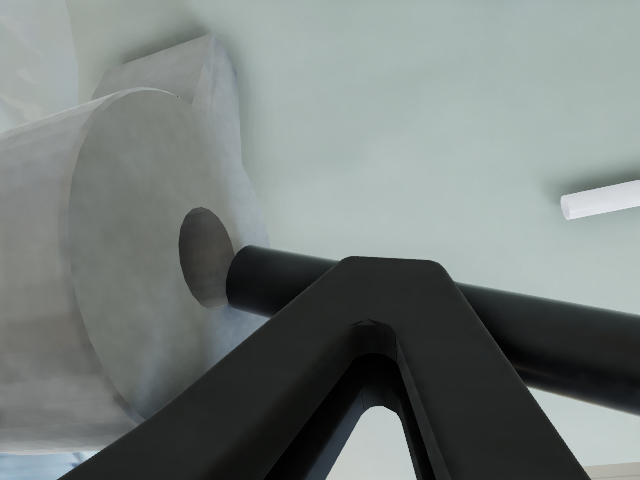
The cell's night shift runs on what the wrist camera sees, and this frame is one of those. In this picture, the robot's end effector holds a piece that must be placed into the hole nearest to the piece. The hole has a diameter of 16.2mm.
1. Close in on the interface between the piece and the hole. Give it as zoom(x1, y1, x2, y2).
zoom(90, 140, 310, 360)
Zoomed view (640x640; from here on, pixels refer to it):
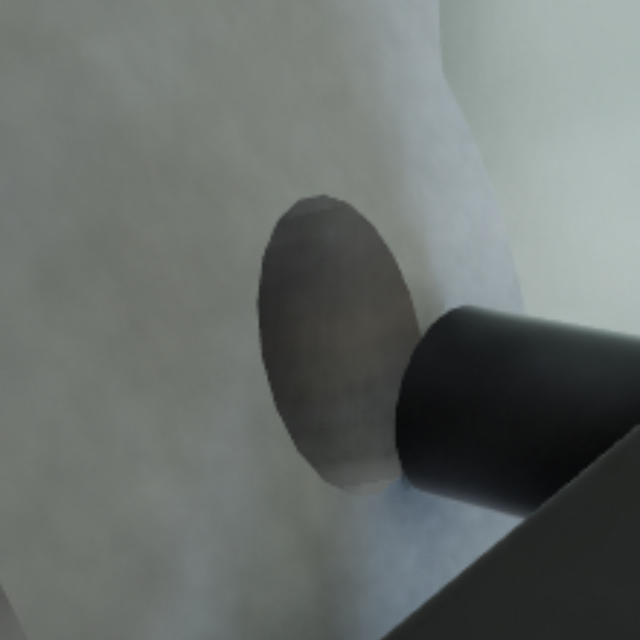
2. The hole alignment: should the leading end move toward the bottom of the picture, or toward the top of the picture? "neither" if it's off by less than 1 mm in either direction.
up
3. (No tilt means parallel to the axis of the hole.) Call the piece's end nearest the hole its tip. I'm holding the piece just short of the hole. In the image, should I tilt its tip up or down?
Down
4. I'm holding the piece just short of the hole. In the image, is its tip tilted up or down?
Up
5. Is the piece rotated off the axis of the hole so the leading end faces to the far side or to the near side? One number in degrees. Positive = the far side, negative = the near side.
10
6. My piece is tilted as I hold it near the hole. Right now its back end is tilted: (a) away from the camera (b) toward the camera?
b
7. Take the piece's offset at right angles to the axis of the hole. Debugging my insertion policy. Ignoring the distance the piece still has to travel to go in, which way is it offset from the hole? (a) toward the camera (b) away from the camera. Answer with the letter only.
b
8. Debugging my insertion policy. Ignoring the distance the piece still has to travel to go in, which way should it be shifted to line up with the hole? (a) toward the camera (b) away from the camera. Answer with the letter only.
a
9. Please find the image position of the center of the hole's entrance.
(351, 343)
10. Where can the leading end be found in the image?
(456, 400)
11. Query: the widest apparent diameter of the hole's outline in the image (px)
304 px
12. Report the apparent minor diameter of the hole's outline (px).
159 px
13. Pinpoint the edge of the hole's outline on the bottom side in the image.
(377, 494)
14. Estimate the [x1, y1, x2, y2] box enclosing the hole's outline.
[257, 196, 425, 495]
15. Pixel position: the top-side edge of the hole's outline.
(324, 194)
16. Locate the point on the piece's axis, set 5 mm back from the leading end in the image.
(529, 416)
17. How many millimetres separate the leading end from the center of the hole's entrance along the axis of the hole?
2.3 mm
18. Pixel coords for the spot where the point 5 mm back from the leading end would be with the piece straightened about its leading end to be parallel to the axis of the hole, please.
(534, 386)
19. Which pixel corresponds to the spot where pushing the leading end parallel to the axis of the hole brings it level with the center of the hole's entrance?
(420, 406)
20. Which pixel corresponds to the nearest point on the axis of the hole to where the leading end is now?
(389, 336)
